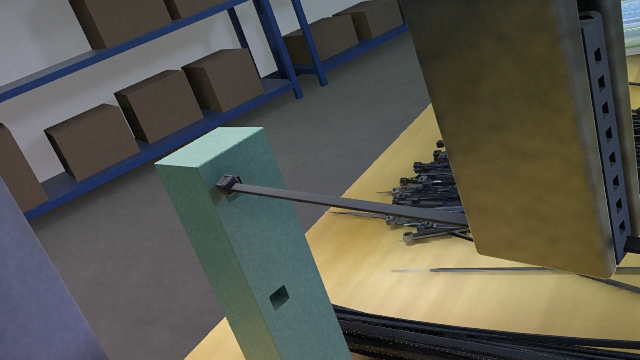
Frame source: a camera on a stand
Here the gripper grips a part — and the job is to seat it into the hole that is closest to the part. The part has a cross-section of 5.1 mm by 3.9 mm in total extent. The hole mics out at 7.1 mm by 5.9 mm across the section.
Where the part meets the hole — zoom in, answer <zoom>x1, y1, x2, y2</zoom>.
<zoom>180, 120, 290, 230</zoom>
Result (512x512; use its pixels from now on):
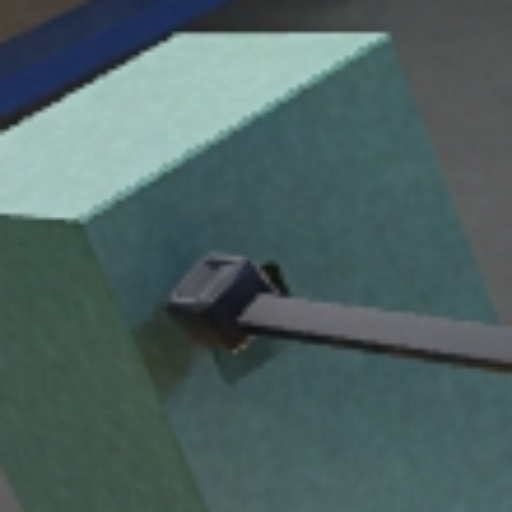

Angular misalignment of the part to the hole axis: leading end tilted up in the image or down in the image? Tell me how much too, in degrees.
Up, 1°

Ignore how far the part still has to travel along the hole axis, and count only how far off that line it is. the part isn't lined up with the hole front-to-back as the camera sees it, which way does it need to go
back, away from the camera

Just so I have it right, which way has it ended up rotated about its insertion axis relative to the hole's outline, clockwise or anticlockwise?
Anticlockwise

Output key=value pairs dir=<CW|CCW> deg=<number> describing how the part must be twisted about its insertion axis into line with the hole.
dir=CW deg=16
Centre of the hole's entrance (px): (250, 322)
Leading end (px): (199, 298)
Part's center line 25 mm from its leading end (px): (439, 331)
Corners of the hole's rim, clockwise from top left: (192, 309), (274, 257), (306, 335), (226, 389)
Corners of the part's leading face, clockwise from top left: (206, 249), (240, 292), (191, 348), (156, 305)
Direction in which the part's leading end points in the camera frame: [-0.67, -0.07, 0.74]
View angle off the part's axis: 33°

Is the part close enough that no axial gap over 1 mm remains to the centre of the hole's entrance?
Yes
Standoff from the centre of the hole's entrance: 0.5 mm
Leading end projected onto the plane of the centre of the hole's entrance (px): (195, 298)
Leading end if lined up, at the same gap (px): (254, 323)
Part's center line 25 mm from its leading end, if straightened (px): (443, 326)
